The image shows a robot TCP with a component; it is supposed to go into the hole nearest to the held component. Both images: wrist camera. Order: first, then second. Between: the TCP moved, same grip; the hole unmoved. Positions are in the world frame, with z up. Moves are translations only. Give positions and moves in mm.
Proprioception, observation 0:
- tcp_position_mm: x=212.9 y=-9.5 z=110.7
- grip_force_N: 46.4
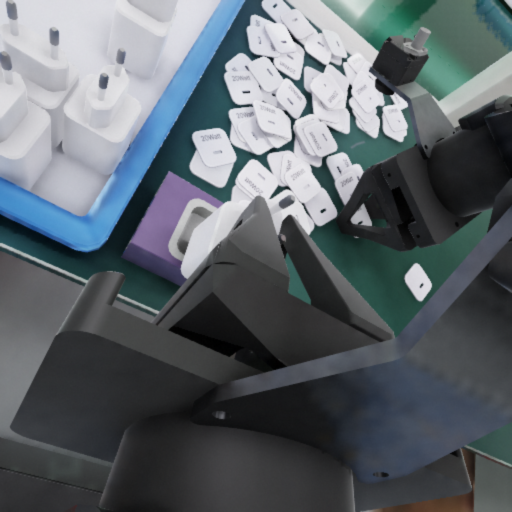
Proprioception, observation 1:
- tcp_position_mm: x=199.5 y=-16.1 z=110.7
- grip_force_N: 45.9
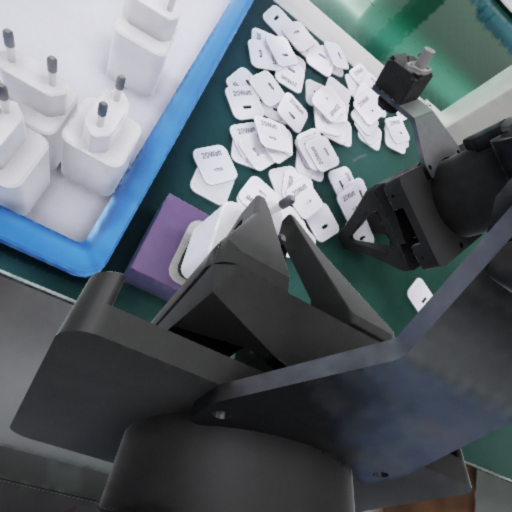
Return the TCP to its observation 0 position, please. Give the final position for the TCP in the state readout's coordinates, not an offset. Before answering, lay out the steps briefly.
Now at x=199.5 y=-16.1 z=110.7
Move by x=13.4 y=6.6 z=0.0
x: 199.5 + 13.4 = 212.9
y: -16.1 + 6.6 = -9.5
z: 110.7 + 0.0 = 110.7
Final answer: x=212.9 y=-9.5 z=110.7

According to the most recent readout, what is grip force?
45.9 N

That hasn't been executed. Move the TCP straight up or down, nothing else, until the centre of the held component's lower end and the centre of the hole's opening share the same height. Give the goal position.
x=199.5 y=-16.1 z=93.9

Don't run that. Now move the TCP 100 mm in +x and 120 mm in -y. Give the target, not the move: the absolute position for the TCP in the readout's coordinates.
x=299.5 y=-136.1 z=110.7
